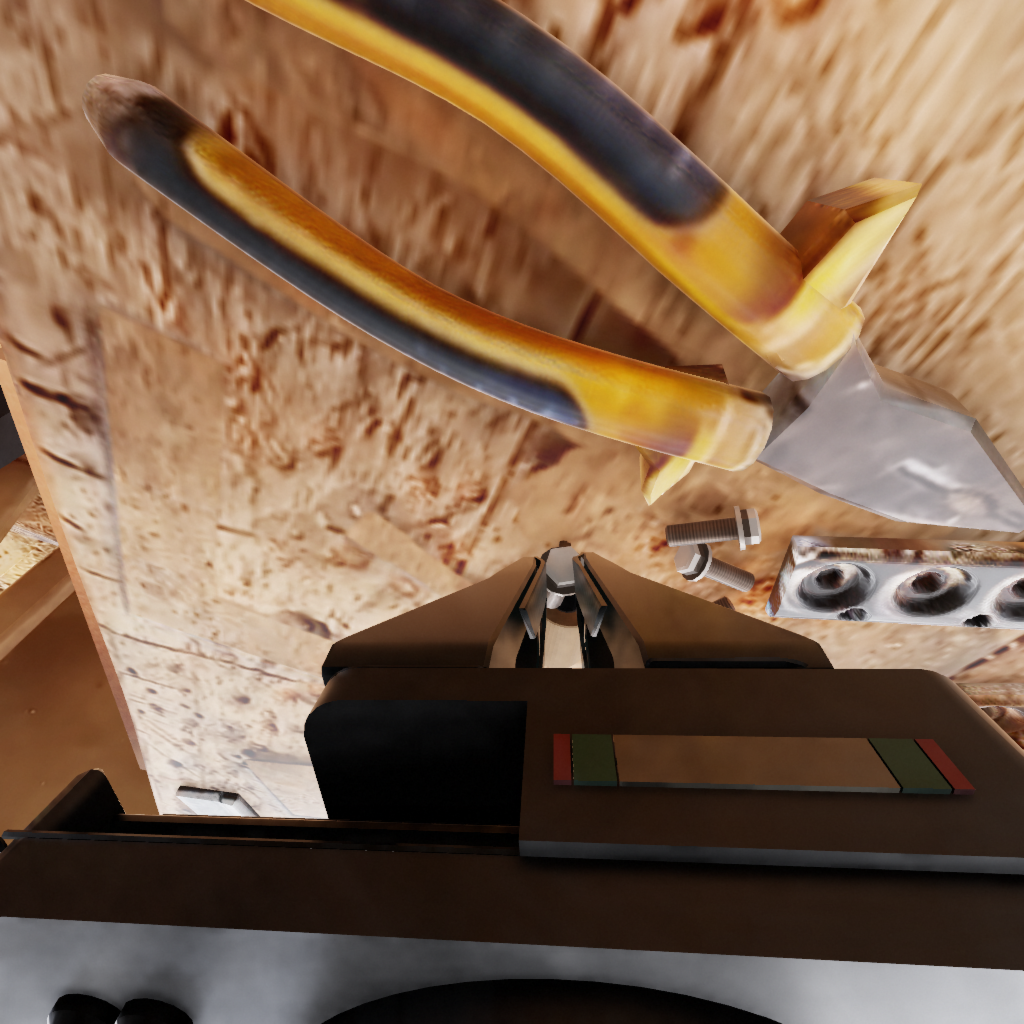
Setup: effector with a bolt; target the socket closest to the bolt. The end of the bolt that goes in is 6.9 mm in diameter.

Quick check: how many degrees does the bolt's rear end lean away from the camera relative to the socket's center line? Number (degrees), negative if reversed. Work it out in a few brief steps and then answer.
If it were straight, the bolt would be seen about 41° from end-on
It's seen about 21° from end-on
Its rear end leans 41 - 21 = 20° closer to the camera, so its leading end points farther from the camera
Final answer: -20
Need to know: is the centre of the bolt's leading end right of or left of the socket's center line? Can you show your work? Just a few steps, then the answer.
Leading end at [551, 598], socket at [566, 600]
Gap along the axis ≈ 2.9 mm
Pushed straight in, it lands at [549, 604]
Its miss has a component of 15.0 px left
Scale that way ≈ 3.37 px/mm
Offset = 15.0 / 3.37 = 4.5 mm
Final answer: left
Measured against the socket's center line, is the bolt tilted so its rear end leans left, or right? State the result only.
right
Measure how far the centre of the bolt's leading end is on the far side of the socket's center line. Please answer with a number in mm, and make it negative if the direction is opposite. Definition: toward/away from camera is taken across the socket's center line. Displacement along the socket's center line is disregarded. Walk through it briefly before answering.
Leading end at [551, 598], socket at [566, 600]
Gap along the axis ≈ 2.9 mm
Pushed straight in, it lands at [549, 604]
Its miss has a component of 8.0 px closer to the camera
Scale that way ≈ 2.56 px/mm
Offset = 8.0 / 2.56 = 3.1 mm
Final answer: -3.1
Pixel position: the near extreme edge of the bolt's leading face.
[548, 608]
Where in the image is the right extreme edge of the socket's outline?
[579, 604]
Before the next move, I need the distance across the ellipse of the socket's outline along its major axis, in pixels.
28
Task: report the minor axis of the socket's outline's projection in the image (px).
21
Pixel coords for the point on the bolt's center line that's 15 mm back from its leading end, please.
[558, 579]
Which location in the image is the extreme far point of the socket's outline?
[568, 590]
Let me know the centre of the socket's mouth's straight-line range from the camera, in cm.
15.6 cm
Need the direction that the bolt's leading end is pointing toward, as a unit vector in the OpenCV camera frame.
[-0.07, 0.48, 0.88]
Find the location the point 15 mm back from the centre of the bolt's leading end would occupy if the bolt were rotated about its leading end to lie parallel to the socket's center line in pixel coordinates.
[559, 562]
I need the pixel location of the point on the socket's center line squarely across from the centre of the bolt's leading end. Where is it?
[567, 594]
